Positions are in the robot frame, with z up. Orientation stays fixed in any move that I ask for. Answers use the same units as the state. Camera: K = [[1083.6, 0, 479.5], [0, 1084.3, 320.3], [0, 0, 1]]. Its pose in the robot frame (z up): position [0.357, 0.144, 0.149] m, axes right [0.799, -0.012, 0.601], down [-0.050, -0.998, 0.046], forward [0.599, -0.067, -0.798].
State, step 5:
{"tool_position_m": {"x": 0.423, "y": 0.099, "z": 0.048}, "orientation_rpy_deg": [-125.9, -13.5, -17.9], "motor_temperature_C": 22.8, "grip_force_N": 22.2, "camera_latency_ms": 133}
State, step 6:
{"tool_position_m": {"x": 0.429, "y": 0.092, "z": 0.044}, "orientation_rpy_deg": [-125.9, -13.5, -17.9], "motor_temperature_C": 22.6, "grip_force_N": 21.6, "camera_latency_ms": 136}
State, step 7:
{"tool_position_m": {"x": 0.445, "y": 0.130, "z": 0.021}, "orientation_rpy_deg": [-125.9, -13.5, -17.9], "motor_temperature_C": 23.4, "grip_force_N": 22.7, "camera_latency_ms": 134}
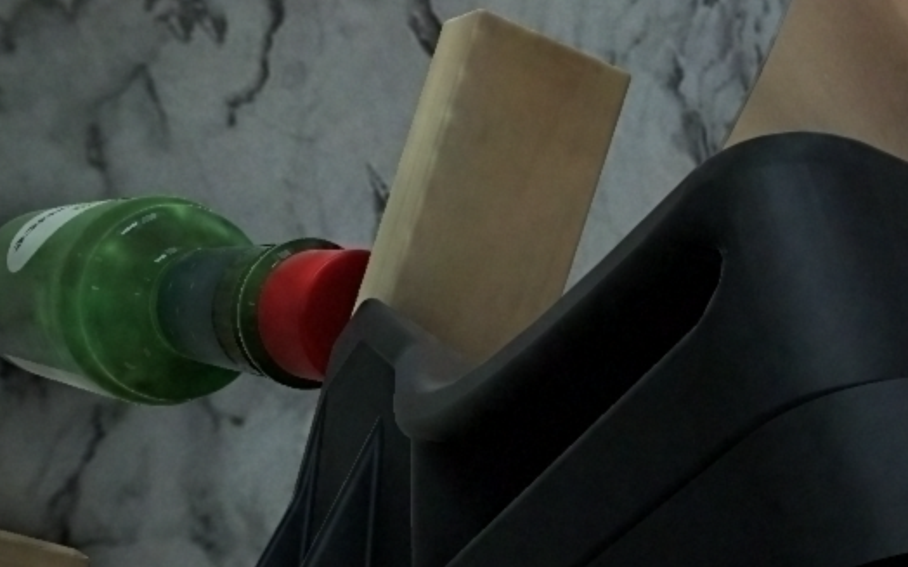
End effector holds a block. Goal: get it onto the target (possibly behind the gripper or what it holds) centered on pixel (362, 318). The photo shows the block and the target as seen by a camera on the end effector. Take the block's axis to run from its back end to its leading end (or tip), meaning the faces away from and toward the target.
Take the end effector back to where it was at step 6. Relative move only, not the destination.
{"x": -0.016, "y": -0.038, "z": 0.023}
